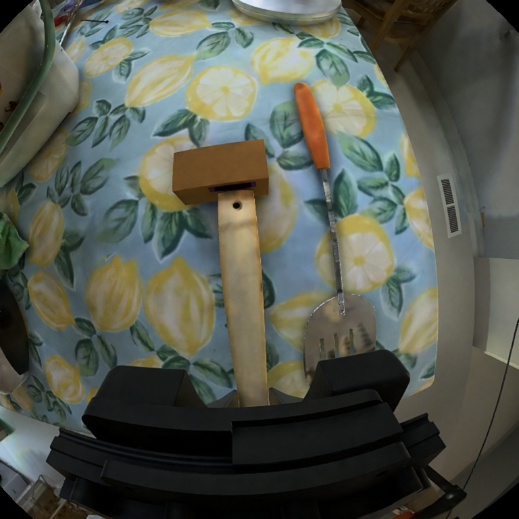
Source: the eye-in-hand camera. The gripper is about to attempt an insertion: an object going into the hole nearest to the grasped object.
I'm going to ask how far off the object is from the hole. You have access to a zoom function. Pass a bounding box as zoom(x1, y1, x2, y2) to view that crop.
zoom(140, 130, 330, 320)
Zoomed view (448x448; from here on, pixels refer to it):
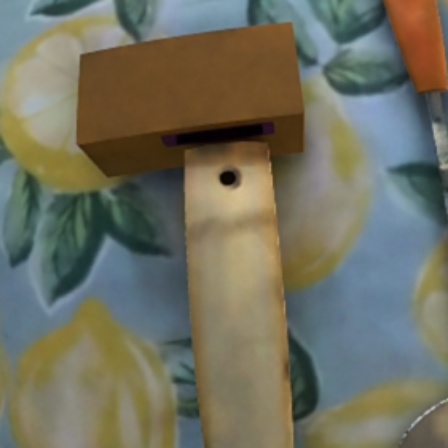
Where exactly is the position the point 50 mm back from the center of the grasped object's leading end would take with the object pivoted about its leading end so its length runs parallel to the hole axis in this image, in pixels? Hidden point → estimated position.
(237, 302)
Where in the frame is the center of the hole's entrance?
(218, 134)
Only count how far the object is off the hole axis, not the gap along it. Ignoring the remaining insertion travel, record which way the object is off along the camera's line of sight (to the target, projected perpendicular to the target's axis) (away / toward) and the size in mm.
Away, 6 mm
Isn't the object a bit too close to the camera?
No
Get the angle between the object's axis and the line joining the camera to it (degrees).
60.5°
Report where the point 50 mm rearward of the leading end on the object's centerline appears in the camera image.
(236, 299)
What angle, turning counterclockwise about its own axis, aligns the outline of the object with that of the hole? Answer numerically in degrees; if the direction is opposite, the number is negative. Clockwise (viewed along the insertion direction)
+3.0
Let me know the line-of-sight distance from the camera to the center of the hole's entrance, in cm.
17.3 cm
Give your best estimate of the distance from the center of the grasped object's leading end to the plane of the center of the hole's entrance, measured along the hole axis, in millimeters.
1 mm
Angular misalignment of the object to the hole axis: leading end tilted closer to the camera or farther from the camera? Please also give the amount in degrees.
farther, 4.5°
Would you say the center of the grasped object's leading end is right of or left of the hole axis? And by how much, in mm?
right, 2 mm
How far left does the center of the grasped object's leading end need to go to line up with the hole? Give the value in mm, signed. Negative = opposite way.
+2
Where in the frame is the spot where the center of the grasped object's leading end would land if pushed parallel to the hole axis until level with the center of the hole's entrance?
(224, 142)
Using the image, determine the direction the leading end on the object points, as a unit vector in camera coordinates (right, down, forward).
[-0.10, -0.97, 0.22]
